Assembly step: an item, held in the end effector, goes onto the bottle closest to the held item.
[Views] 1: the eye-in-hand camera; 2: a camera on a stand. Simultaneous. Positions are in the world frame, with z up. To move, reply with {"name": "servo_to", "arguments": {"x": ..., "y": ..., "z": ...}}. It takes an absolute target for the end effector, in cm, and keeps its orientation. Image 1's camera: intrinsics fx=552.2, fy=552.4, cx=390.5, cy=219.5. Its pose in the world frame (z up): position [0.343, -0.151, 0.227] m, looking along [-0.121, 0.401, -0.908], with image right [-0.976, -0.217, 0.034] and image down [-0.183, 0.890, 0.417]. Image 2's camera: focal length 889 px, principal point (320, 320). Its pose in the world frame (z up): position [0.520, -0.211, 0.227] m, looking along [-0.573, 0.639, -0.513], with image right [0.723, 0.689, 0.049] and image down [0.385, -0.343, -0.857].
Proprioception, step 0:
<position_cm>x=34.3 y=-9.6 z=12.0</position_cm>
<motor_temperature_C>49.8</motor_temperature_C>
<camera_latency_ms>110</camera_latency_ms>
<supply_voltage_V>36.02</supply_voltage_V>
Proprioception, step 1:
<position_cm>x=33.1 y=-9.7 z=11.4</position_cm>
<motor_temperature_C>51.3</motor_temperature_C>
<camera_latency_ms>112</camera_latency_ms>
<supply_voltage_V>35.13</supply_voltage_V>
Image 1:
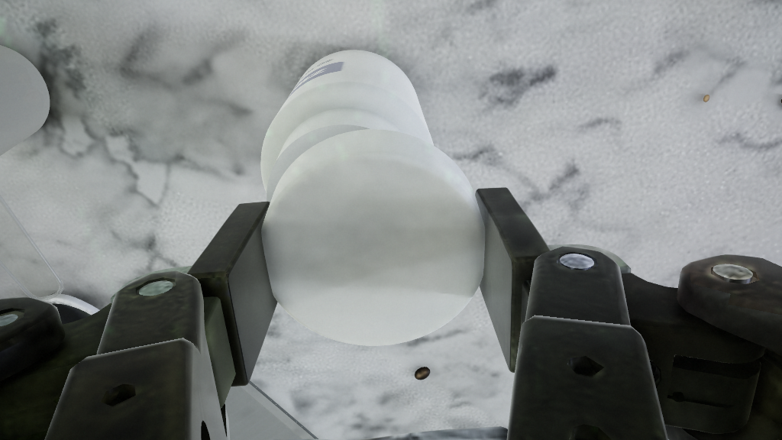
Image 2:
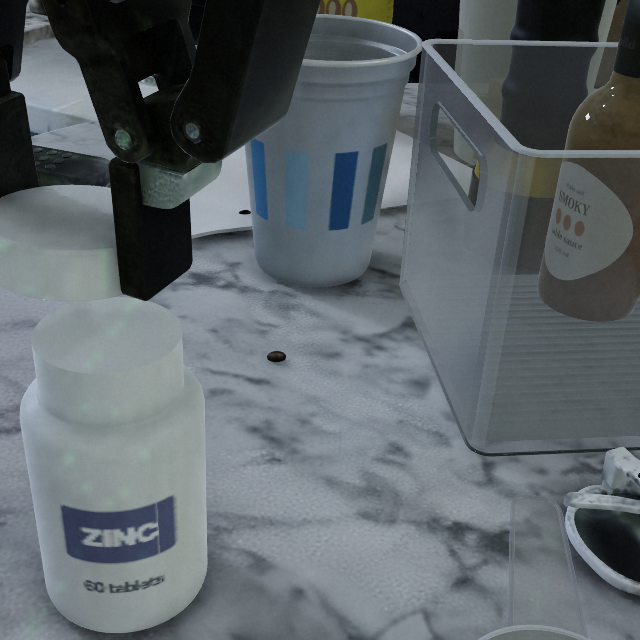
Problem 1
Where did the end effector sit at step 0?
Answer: x=34.3 y=-9.6 z=12.0

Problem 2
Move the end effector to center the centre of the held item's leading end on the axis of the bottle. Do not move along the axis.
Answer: {"name": "servo_to", "arguments": {"x": 33.8, "y": -9.4, "z": 11.4}}

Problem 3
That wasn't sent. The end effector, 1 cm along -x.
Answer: {"name": "servo_to", "arguments": {"x": 32.1, "y": -9.7, "z": 11.4}}
